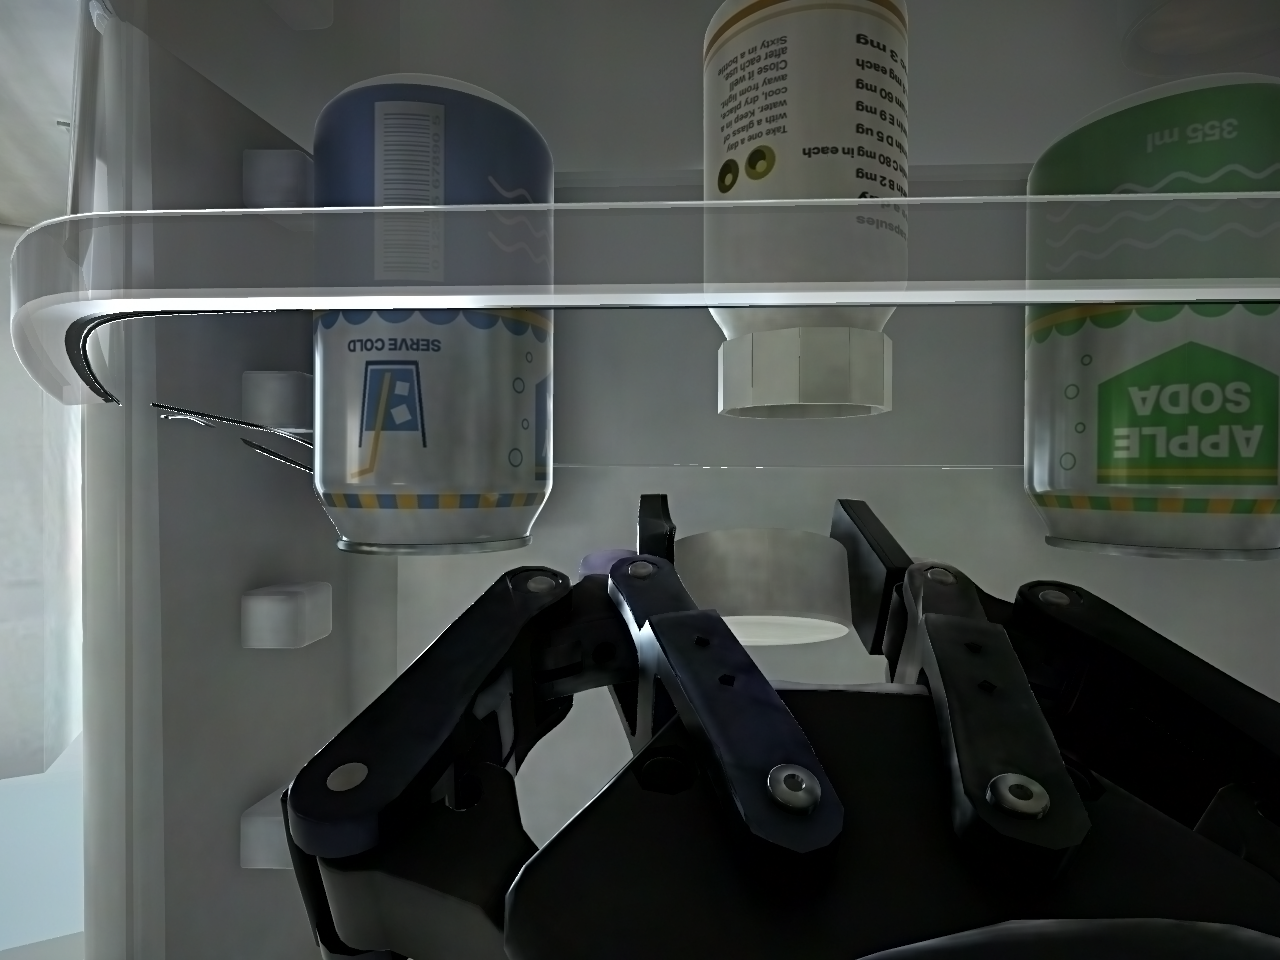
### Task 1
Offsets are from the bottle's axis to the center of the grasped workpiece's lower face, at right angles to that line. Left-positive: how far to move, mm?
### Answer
-11 mm
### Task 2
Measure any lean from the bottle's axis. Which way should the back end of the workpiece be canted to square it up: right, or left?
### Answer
It should be canted left.
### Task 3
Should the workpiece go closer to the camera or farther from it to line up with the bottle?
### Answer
Closer
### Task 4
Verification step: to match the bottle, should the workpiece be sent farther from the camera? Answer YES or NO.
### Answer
NO
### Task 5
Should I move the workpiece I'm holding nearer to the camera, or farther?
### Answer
I should move it nearer.
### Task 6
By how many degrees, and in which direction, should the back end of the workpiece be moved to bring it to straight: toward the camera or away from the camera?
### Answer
23°, away from the camera
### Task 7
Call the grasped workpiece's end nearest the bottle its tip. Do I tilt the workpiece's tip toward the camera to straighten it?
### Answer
Yes.
